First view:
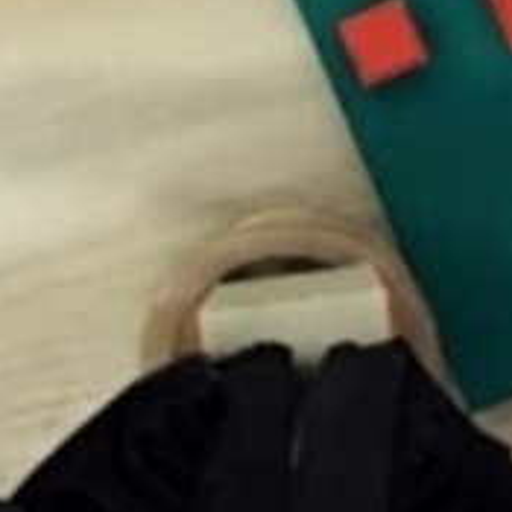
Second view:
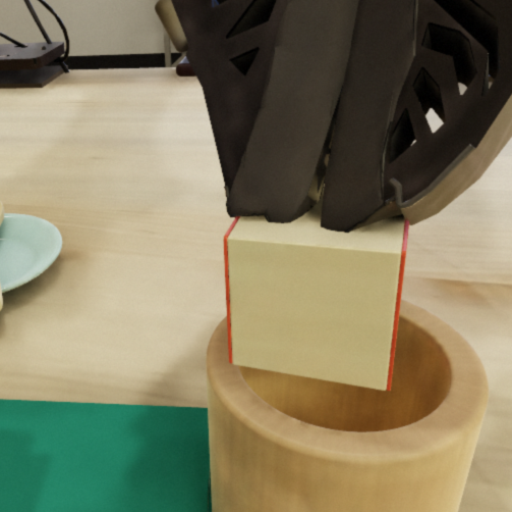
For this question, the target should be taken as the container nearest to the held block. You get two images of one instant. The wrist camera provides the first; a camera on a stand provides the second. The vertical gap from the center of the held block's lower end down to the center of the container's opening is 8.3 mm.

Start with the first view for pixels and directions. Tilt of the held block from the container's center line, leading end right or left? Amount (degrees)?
2° left

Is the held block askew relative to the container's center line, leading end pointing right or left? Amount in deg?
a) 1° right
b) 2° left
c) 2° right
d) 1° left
b

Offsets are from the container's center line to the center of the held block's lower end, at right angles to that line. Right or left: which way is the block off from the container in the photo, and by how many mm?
Right, 3.5 mm

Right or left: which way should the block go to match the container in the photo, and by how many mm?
Left, 3.5 mm

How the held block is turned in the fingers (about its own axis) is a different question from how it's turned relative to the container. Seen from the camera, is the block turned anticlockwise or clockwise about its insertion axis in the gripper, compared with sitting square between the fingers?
Anticlockwise

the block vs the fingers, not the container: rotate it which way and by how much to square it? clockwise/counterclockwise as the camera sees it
clockwise, 10°

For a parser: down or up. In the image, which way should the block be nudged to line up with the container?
down

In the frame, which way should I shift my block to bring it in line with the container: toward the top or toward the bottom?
bottom

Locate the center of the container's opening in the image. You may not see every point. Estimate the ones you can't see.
(287, 372)

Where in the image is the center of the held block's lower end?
(304, 352)

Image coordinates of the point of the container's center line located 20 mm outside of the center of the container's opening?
(280, 396)

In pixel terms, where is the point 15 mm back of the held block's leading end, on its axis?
(304, 371)

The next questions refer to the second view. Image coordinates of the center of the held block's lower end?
(317, 335)

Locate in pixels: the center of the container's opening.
(338, 354)

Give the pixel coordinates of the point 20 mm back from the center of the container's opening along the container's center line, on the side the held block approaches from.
(346, 278)

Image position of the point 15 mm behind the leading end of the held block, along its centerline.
(319, 273)

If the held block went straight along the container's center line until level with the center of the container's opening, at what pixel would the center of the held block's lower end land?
(314, 365)

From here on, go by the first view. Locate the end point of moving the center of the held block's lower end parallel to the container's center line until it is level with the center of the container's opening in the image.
(306, 343)

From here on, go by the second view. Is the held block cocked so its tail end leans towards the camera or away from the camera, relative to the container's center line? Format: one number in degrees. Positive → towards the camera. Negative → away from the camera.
-2

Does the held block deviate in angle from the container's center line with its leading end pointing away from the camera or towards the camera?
towards
